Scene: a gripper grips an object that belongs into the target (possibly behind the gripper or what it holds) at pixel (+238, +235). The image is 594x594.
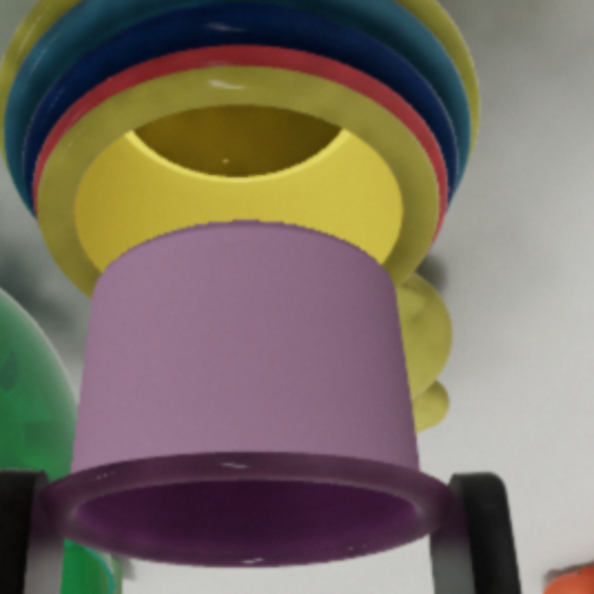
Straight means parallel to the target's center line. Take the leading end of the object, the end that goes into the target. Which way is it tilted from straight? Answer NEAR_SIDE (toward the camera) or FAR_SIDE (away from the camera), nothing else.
NEAR_SIDE

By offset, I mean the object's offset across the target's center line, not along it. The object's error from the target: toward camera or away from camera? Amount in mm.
Away from camera, 4.3 mm.

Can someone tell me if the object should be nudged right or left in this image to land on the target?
It should be nudged left.

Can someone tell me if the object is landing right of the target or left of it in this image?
It's landing right of it.

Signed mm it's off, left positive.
-0.8 mm
